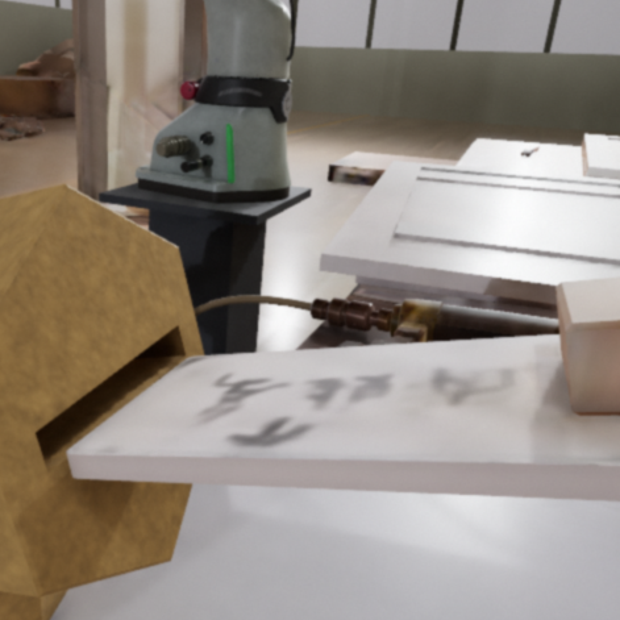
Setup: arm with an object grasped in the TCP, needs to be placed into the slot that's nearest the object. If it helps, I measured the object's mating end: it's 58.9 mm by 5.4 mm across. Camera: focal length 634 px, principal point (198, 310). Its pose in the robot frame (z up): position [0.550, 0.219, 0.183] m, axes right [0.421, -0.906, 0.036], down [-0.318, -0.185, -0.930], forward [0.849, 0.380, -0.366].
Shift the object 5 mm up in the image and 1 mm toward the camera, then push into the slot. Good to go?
No. Turn the object 3.0° counterclockwise, as seen from its back end. Then make that move, and slide it straight in.

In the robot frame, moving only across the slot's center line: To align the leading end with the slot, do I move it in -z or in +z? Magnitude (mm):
+z, 5 mm

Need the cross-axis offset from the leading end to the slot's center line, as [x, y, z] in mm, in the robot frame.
[0.8, 1.5, 4.8]

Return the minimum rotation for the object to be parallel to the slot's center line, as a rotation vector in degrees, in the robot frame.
[-1, 0, 0]

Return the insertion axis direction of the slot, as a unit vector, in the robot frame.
[0.00, 0.96, -0.29]

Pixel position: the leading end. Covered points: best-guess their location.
(137, 407)

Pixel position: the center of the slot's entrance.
(124, 386)

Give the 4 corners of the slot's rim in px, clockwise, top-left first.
(35, 432), (178, 325), (185, 355), (48, 473)

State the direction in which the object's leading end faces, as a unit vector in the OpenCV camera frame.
[-0.88, 0.08, 0.46]

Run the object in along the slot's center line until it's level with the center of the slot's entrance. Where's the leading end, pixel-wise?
(127, 407)

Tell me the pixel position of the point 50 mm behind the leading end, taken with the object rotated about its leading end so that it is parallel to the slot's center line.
(344, 402)

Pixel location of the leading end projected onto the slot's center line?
(134, 386)
